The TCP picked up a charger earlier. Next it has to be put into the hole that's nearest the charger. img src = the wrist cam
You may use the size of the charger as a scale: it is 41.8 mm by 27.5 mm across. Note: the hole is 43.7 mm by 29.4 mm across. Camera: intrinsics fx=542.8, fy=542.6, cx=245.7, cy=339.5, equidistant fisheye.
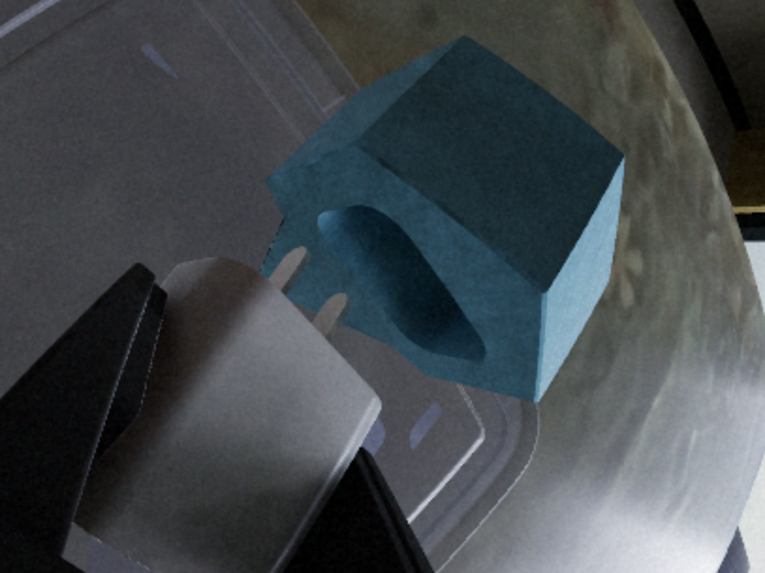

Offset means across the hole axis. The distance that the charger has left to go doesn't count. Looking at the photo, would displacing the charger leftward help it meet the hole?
No

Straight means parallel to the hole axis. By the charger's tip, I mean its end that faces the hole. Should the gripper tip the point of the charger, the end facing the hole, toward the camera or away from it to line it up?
Toward the camera

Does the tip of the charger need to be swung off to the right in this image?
Yes.

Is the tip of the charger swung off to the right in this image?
No.

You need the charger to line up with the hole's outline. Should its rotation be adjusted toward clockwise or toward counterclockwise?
It should be adjusted toward counterclockwise.

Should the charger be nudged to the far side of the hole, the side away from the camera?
Yes

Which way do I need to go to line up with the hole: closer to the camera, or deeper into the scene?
Deeper into the scene.

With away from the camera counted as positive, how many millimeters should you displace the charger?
10.4 mm

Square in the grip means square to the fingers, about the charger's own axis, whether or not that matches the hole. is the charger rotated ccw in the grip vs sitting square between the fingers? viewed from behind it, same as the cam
no

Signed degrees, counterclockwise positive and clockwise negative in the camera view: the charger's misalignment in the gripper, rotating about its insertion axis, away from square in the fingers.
-10.3°

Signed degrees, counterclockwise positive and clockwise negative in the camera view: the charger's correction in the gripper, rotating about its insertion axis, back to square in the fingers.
10.3°
